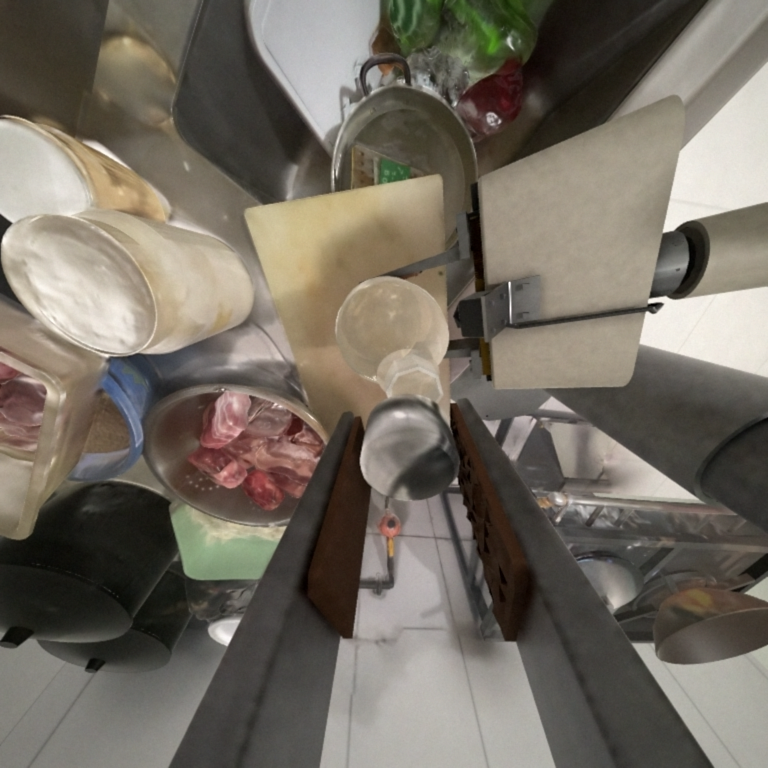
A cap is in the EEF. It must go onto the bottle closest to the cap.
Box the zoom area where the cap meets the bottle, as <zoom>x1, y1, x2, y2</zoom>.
<zoom>310, 340, 480, 510</zoom>
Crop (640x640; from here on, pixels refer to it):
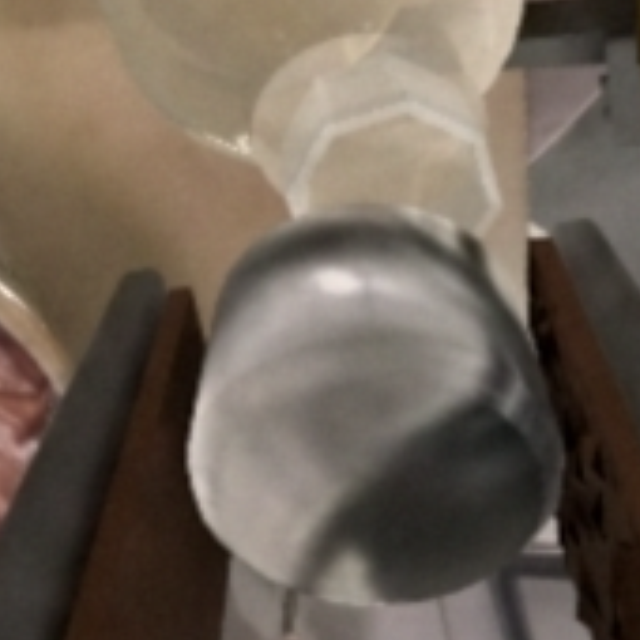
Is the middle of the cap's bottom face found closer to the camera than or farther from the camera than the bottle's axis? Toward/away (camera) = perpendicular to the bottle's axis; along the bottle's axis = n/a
Farther
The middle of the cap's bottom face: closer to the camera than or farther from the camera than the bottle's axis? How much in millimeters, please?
3.5 mm farther
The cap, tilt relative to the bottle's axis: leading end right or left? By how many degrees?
6° right
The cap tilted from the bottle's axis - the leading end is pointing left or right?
Right
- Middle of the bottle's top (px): [395, 202]
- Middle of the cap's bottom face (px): [366, 332]
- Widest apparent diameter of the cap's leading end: 309 px
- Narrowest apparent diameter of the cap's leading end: 240 px
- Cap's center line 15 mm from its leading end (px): [372, 451]
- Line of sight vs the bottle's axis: 29°
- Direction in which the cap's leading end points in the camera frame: [0.05, -0.49, 0.87]
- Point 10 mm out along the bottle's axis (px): [410, 247]
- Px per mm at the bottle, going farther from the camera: 7.8
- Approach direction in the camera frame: [-0.03, -0.42, 0.91]
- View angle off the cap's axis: 40°
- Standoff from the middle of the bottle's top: 17.7 mm
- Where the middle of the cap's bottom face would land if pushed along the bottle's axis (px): [348, 241]
